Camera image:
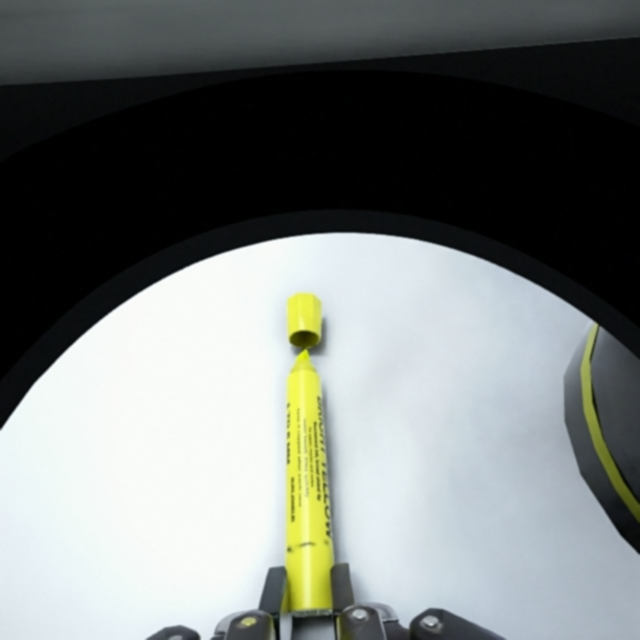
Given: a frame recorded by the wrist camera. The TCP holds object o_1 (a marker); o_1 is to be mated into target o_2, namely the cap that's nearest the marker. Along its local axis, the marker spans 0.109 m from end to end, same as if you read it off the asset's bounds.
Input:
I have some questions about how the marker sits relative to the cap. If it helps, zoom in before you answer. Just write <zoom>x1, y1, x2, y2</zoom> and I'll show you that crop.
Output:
<zoom>240, 320, 350, 430</zoom>
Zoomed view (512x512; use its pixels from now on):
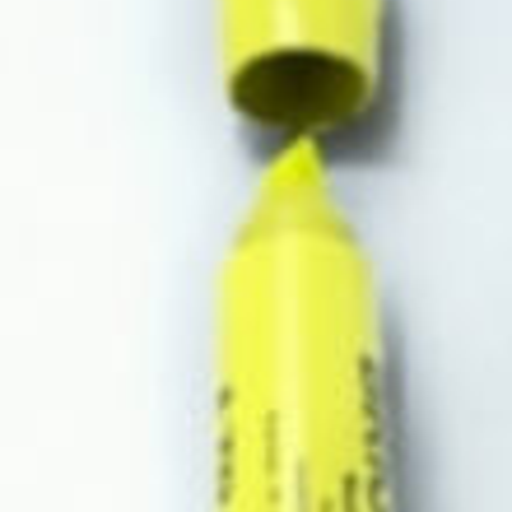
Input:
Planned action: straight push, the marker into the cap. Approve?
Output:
Yes. It's lined up and straight, so push it straight in.
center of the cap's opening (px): [299, 90]
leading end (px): [294, 144]
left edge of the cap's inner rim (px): [230, 91]
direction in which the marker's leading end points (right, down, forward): [-0.05, -0.78, 0.62]
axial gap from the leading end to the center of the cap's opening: 7 mm
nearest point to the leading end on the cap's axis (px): [299, 142]
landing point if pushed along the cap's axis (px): [294, 91]
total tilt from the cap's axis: 1 deg
